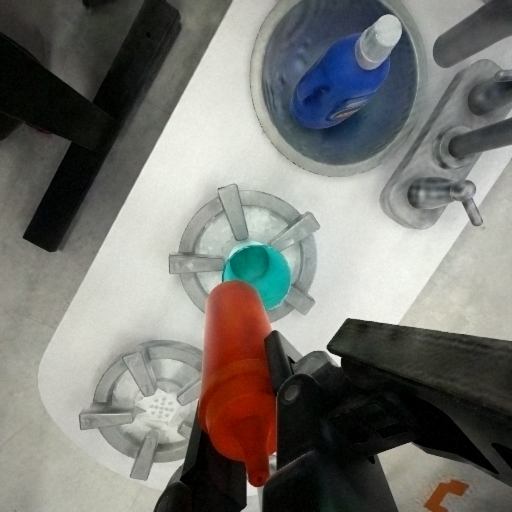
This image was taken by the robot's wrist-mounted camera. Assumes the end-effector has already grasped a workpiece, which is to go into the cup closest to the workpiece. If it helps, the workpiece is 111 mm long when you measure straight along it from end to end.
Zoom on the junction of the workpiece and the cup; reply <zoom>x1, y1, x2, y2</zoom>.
<zoom>100, 210, 400, 510</zoom>
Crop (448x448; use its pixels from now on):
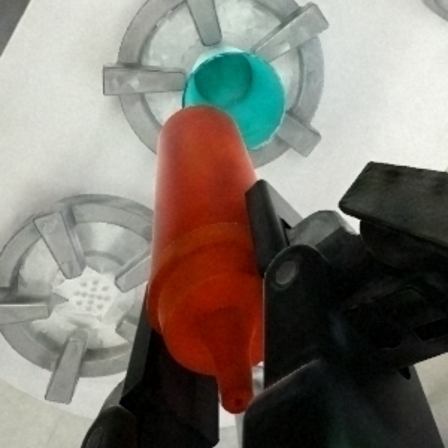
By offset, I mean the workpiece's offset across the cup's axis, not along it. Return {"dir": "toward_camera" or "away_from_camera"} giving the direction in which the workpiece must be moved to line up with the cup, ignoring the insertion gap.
{"dir": "toward_camera"}
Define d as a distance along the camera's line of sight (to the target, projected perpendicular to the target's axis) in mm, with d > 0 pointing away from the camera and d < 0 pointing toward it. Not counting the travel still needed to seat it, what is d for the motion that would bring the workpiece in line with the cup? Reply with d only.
-9.6
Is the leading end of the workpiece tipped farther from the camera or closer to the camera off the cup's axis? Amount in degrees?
3.8 degrees closer
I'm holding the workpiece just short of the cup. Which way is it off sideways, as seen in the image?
Left.
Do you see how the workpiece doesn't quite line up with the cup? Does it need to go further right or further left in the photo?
It needs to go further right.
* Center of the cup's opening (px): (234, 103)
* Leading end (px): (200, 142)
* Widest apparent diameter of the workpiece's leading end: 83 px
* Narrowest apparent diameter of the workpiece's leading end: 76 px
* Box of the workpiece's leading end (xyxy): [158, 103, 240, 180]
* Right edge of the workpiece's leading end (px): (240, 133)
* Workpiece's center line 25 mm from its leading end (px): (203, 170)
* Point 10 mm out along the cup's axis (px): (237, 109)
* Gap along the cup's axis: 14.2 mm
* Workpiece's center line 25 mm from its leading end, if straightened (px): (201, 166)
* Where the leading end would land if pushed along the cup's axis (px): (199, 132)
